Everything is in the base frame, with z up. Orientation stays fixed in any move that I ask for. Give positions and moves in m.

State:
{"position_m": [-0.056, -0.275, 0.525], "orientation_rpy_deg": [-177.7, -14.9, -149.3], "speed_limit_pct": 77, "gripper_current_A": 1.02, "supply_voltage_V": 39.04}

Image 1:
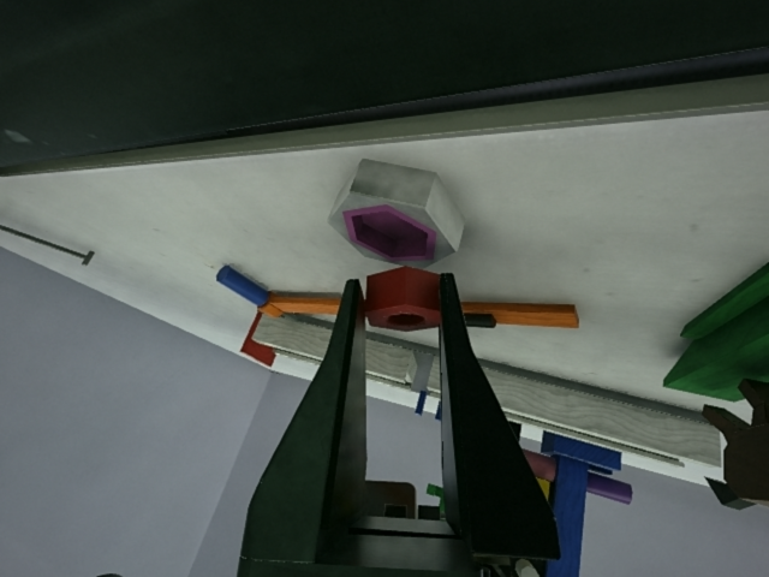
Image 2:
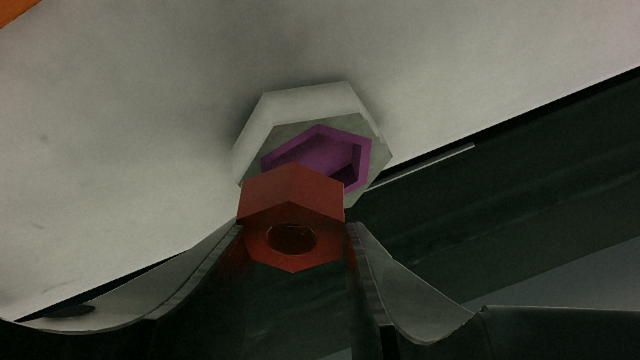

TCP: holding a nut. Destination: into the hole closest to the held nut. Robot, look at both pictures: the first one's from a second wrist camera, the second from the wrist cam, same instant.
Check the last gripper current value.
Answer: 1.02 A
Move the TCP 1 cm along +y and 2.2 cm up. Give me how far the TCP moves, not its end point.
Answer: [0.000, 0.010, 0.022]
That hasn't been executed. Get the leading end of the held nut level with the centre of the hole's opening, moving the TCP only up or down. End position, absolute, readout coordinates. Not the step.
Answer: [-0.056, -0.275, 0.510]
